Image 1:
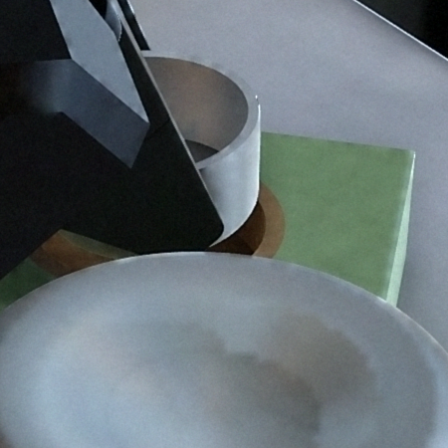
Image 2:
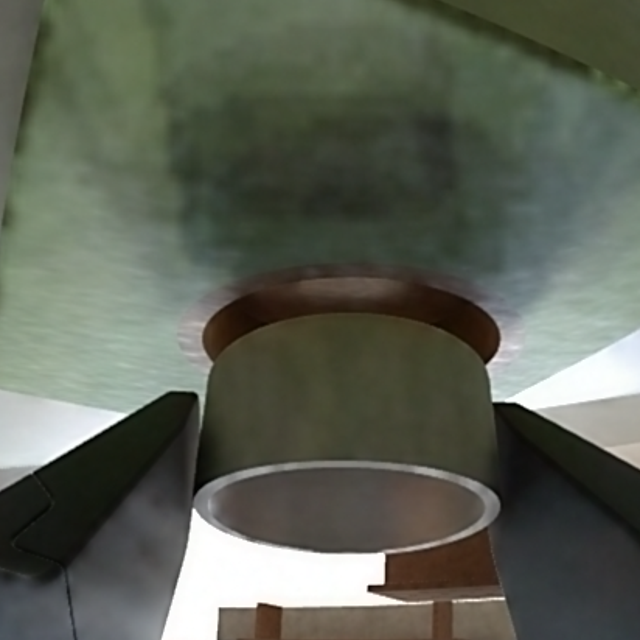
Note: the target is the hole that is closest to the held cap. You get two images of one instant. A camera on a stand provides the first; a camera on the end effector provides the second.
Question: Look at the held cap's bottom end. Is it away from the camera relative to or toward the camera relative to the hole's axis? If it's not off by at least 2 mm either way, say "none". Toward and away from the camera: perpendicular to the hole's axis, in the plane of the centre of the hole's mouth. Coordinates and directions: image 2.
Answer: none

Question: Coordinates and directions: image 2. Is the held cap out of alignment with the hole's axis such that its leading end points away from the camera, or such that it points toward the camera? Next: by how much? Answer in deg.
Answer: away, 5 deg

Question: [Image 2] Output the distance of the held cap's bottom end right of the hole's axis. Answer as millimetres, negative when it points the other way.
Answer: -0.3

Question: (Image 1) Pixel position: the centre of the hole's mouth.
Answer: (147, 218)

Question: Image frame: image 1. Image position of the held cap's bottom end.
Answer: (149, 201)

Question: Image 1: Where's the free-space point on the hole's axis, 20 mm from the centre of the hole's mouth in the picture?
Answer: (152, 126)

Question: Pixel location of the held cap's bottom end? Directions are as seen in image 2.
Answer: (349, 378)

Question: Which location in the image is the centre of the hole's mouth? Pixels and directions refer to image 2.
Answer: (351, 351)

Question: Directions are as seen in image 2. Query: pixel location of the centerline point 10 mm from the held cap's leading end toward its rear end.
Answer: (348, 447)

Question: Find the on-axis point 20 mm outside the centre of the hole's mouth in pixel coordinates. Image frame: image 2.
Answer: (349, 494)

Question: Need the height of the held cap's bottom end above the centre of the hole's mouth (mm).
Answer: 4.0 mm

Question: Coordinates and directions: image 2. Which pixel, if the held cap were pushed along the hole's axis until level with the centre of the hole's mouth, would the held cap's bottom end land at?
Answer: (349, 351)

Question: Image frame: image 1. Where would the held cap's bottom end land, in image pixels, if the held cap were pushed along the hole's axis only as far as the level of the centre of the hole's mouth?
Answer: (148, 219)

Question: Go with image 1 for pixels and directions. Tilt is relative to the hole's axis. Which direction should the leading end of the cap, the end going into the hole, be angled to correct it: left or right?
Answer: left

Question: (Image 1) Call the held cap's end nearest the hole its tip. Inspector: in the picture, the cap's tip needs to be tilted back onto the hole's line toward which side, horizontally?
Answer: Left
